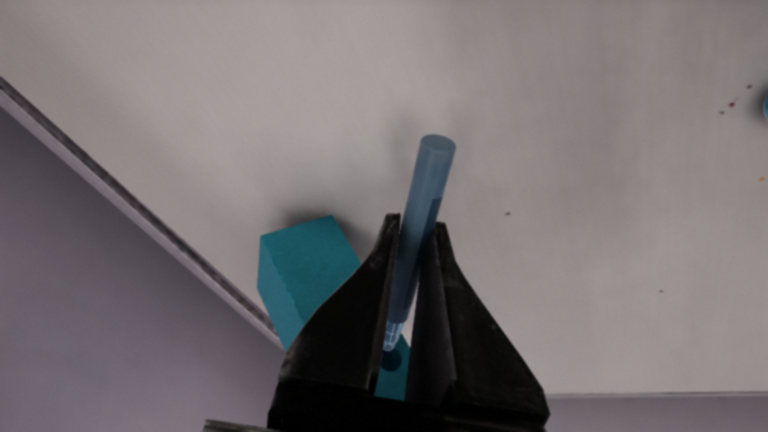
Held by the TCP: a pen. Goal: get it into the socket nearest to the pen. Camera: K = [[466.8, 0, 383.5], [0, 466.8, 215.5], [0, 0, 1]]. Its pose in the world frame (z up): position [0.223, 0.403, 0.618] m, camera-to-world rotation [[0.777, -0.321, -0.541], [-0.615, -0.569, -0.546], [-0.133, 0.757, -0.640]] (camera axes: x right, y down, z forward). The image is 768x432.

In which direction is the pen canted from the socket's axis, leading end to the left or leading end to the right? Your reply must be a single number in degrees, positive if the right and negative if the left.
+4
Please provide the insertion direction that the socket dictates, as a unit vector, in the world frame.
[-0.79, -0.61, 0.00]
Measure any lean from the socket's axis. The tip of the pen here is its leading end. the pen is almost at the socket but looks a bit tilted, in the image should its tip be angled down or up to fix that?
its tip should be angled up.
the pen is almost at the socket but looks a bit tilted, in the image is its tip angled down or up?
its tip is angled down.
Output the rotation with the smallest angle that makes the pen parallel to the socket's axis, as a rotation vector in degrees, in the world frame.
[9, -12, -7]
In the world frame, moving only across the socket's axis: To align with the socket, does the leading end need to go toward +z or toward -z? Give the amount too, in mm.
0.5 mm +z
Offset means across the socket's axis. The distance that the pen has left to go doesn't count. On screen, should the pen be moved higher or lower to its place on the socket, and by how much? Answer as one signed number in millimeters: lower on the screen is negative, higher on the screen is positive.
-0.9 mm
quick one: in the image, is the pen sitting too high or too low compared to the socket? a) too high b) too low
a
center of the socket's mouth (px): [389, 358]
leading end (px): [385, 354]
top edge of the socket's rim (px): [389, 346]
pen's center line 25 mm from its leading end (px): [394, 316]
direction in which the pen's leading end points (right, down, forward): [-0.16, 0.80, 0.58]
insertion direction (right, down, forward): [-0.24, 0.60, 0.76]
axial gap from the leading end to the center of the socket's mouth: 2.2 mm
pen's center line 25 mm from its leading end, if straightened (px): [399, 331]
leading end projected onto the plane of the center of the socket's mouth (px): [383, 356]
